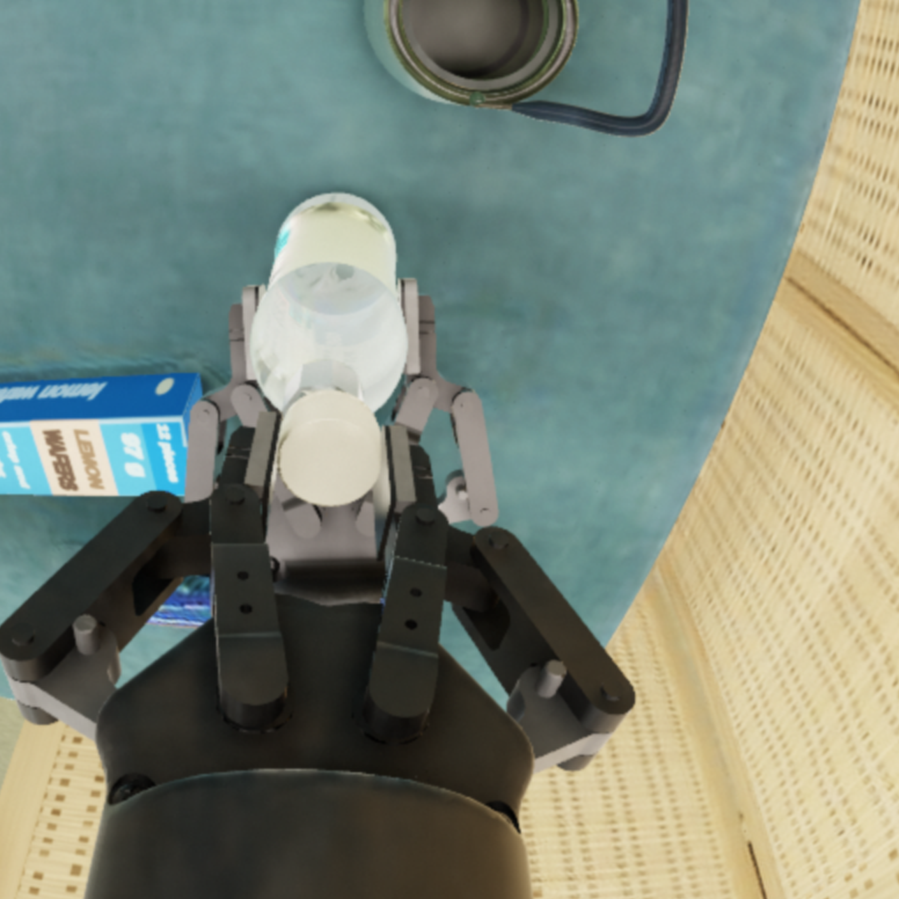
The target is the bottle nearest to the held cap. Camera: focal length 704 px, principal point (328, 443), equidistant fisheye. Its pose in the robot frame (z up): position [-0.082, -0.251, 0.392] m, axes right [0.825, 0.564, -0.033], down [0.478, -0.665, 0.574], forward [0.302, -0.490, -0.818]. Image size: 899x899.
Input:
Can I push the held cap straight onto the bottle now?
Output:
No. Swing the held cap's back end 4° further from the camera, pivoting on its leading end. Move the held cap 2.5 mm to the left and 3.5 mm nearer to the camera. Then guide it straight on.

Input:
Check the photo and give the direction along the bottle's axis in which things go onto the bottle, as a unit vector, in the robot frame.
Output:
[0.00, 0.00, -1.00]

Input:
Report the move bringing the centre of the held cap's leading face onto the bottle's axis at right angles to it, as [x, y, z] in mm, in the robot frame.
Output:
[-3.9, 1.7, 0.0]

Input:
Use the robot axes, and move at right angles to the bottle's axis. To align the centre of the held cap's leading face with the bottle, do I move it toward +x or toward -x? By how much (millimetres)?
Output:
-x, 3.9 mm
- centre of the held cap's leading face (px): (329, 432)
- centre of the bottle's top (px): (322, 418)
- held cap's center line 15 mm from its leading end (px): (328, 458)
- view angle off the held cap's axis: 30°
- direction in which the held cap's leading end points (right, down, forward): [0.02, -0.51, 0.86]
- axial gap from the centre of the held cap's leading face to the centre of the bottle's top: 2.6 mm
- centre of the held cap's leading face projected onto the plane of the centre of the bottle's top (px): (330, 428)
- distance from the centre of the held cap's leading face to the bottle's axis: 4.3 mm
